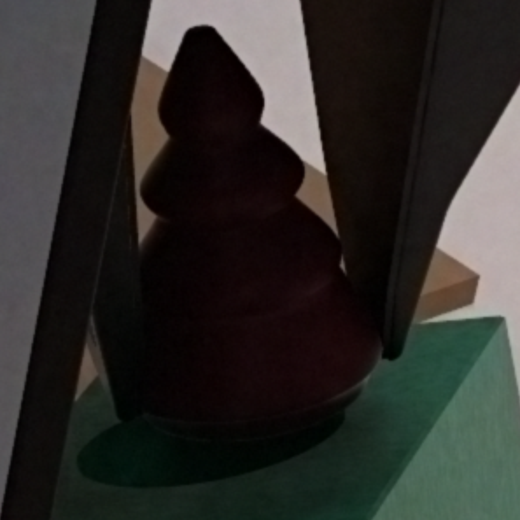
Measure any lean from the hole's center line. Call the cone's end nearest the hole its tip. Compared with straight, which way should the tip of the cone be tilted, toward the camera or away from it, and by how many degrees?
Toward the camera, 4°
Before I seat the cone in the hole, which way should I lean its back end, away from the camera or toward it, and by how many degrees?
Away from the camera, by 4 degrees.
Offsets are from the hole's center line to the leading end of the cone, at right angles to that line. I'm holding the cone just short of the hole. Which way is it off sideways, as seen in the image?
Right.
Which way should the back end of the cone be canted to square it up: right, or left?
It should be canted left.
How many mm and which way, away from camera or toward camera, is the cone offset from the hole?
2.5 mm toward the camera.
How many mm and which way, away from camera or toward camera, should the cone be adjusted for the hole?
2.5 mm away from the camera.
